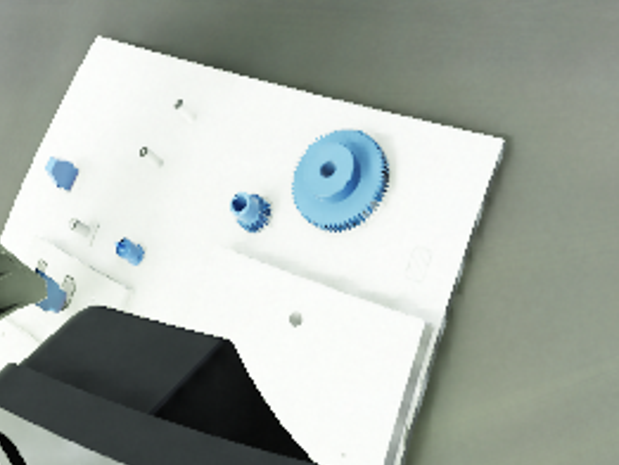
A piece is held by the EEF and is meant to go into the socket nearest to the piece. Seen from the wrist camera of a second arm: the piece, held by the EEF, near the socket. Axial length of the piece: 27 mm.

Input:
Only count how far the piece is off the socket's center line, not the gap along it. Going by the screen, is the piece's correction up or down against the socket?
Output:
The correction is up on the screen.
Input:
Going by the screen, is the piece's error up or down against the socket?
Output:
The error is down on the screen.
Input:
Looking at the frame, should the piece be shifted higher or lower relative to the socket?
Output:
Higher
